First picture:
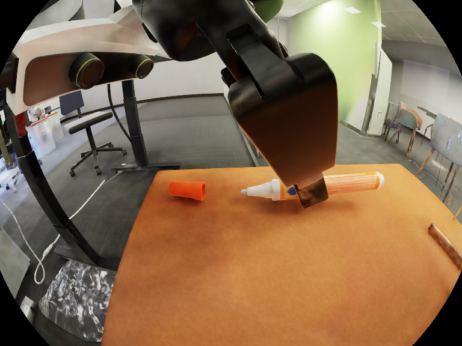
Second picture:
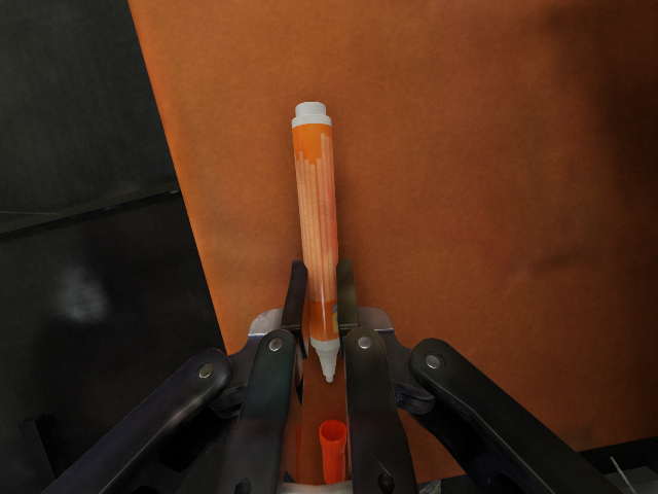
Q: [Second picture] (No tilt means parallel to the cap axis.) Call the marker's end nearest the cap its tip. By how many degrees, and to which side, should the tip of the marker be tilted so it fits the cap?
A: 2° to the left
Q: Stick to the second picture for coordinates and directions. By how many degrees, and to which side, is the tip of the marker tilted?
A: 2° to the right
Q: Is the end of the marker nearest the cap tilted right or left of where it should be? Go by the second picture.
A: right
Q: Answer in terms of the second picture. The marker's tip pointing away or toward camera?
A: away
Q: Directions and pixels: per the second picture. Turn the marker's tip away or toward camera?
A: toward
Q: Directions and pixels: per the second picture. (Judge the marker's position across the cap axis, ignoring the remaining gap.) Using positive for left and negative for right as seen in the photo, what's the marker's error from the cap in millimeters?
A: +0.9 mm
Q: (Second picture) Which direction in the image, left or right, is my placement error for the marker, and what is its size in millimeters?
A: Left, 0.9 mm
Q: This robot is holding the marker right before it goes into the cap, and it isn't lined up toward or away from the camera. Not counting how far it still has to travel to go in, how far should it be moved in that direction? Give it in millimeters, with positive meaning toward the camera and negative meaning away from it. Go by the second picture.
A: -1.6 mm
